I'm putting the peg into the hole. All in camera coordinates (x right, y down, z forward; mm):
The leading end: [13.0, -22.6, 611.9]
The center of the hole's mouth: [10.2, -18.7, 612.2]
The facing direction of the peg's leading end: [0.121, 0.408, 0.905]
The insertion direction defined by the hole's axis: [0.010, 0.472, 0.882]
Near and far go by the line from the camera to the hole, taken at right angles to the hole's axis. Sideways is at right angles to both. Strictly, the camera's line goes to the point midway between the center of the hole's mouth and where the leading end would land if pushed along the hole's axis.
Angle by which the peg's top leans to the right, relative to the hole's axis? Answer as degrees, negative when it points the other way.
-6.3
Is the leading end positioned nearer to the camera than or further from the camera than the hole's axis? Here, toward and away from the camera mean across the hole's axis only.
Further
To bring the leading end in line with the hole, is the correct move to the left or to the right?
Left
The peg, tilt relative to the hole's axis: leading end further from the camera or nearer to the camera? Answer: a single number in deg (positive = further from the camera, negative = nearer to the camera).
+4.0
